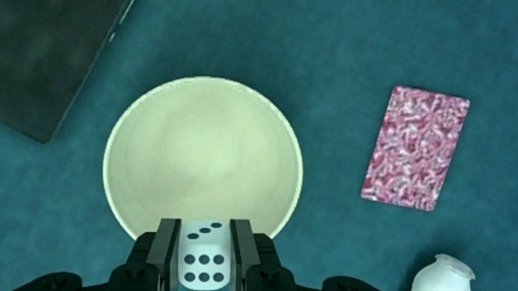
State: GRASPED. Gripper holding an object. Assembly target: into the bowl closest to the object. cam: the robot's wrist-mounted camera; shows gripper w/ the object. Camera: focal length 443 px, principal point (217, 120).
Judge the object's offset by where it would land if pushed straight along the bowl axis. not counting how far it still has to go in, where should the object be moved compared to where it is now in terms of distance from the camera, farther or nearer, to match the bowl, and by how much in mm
farther, 12.0 mm
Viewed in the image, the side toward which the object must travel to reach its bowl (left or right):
Left
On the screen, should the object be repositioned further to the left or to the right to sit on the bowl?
It should be repositioned further to the left.
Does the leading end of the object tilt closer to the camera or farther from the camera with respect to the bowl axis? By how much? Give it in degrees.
Closer, 1°
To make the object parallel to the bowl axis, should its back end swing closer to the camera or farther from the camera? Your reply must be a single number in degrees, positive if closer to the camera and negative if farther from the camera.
1
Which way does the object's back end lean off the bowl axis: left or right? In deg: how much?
Right, 1°
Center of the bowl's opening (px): (203, 176)
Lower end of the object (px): (204, 240)
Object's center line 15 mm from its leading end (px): (204, 263)
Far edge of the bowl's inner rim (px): (200, 262)
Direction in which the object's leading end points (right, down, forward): [-0.03, -0.26, 0.97]
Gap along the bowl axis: 95.3 mm
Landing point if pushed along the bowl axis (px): (206, 156)
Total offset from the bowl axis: 12.1 mm
